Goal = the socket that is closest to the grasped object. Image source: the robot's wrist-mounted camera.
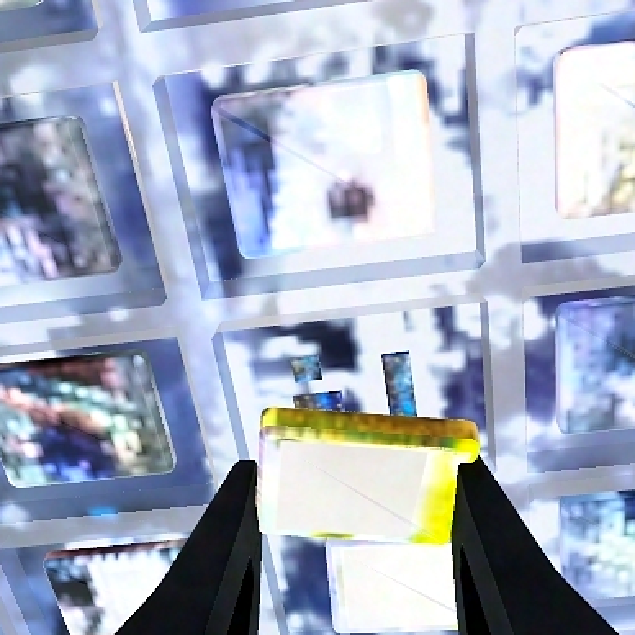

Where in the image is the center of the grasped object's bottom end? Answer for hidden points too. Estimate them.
(361, 466)

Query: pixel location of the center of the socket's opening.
(359, 408)

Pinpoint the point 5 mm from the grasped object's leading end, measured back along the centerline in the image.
(361, 491)

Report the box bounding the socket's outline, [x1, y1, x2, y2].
[209, 301, 497, 500]

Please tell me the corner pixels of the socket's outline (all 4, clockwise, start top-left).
(209, 332), (488, 301), (497, 476), (248, 500)

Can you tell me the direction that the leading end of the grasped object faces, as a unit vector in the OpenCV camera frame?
[0.02, -0.66, 0.75]

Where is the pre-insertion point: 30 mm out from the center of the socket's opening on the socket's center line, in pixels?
(363, 525)

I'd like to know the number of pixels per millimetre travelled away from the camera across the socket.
4.7

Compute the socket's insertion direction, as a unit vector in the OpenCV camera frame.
[0.02, -0.48, 0.88]

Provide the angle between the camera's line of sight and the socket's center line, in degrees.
34°

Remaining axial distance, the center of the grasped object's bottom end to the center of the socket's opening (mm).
16 mm

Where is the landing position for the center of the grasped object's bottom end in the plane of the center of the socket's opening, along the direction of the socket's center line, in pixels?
(359, 407)

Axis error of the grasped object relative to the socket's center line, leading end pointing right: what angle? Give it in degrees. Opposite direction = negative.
+1

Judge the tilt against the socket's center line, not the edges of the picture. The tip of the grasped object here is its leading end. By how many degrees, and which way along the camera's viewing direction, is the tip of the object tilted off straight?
13° toward the camera

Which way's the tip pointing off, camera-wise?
Toward the camera.

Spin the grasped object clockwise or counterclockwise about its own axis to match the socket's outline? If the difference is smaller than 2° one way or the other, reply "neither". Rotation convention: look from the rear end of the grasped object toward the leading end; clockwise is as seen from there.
counterclockwise

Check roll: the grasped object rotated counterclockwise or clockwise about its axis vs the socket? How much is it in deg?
clockwise, 13°

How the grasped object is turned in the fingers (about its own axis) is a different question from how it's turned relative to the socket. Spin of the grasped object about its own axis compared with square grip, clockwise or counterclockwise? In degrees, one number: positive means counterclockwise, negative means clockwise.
-7

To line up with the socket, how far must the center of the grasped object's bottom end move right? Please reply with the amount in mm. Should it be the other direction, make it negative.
0

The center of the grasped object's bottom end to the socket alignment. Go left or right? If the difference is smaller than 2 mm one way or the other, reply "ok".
ok

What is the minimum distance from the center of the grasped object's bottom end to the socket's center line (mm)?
0 mm
